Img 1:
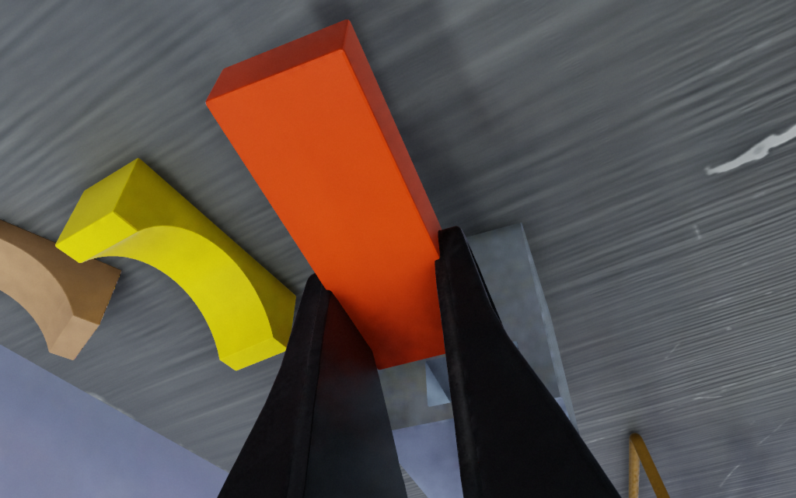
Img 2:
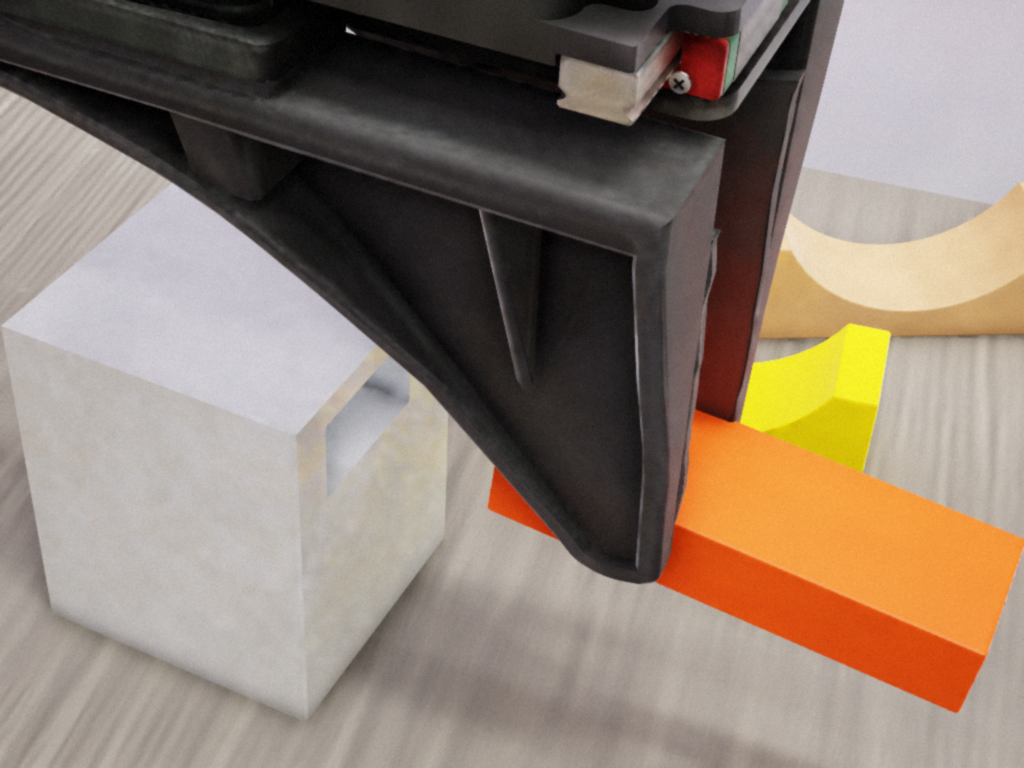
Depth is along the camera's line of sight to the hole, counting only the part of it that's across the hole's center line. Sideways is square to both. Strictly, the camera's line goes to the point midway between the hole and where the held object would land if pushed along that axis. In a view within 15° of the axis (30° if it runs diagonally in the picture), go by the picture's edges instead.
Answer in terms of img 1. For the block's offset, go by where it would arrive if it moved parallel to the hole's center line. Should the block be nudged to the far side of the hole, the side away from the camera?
Yes

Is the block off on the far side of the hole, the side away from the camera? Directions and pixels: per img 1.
No

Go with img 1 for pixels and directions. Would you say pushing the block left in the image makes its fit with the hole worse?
Yes

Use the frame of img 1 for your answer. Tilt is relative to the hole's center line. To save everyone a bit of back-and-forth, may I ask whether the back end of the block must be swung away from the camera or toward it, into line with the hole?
Toward
